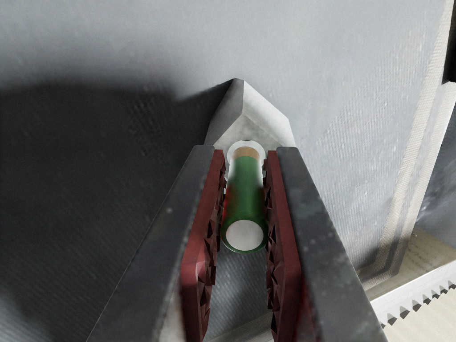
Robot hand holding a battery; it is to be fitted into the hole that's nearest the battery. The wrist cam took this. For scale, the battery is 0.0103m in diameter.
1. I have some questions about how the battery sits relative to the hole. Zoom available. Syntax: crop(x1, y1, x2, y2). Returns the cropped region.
crop(180, 90, 350, 260)
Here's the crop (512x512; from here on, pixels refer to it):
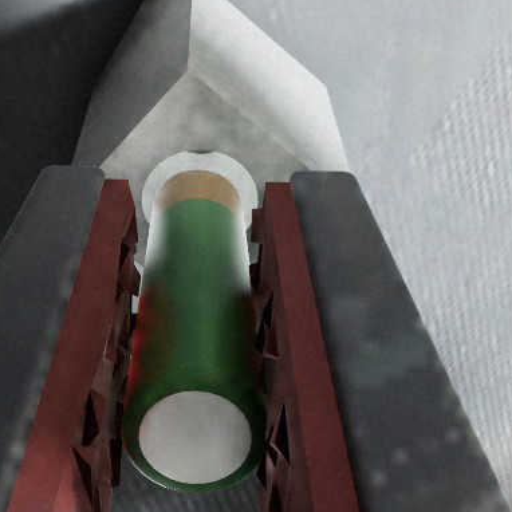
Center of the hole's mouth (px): [199, 201]
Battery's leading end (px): [197, 206]
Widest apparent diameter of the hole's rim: 116 px
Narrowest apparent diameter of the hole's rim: 99 px
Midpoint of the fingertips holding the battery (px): [194, 264]
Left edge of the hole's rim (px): [141, 200]
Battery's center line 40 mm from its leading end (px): [195, 402]
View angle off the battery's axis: 21°
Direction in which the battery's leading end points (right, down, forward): [0.06, -0.40, 0.91]
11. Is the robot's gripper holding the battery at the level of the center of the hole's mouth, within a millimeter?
No
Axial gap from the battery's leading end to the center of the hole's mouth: 4.7 mm
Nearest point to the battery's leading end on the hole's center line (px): [199, 221]
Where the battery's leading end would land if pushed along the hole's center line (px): [198, 186]
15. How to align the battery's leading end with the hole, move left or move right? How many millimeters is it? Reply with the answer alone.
Right, 0.2 mm
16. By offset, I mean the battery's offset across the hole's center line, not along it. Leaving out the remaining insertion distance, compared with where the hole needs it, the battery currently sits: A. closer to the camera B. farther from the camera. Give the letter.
A
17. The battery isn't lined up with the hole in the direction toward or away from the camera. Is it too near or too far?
Too near
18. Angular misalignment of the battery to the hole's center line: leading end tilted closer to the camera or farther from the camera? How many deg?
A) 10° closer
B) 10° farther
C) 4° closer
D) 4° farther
B
